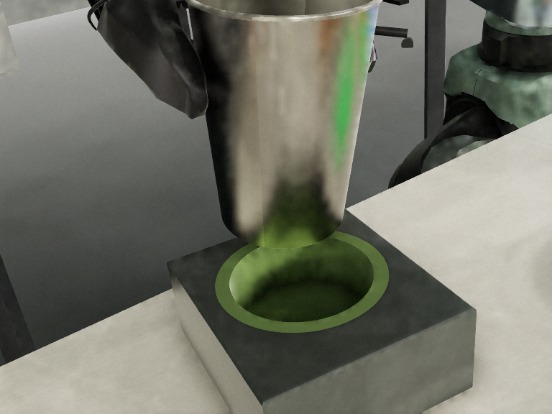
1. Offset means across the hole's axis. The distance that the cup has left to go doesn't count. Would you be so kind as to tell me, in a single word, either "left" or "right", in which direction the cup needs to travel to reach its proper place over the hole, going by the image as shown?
right
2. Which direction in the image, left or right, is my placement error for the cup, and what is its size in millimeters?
Left, 4.2 mm
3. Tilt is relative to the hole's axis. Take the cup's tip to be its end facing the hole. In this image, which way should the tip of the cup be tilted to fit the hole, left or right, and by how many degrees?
Right, 6 degrees
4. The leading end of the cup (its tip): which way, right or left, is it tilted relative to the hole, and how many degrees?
Left, 6°
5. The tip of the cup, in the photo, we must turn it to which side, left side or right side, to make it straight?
right
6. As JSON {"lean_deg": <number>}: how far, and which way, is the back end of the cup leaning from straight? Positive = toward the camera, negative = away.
{"lean_deg": 3}
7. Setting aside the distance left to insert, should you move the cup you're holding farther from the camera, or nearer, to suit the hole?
Nearer
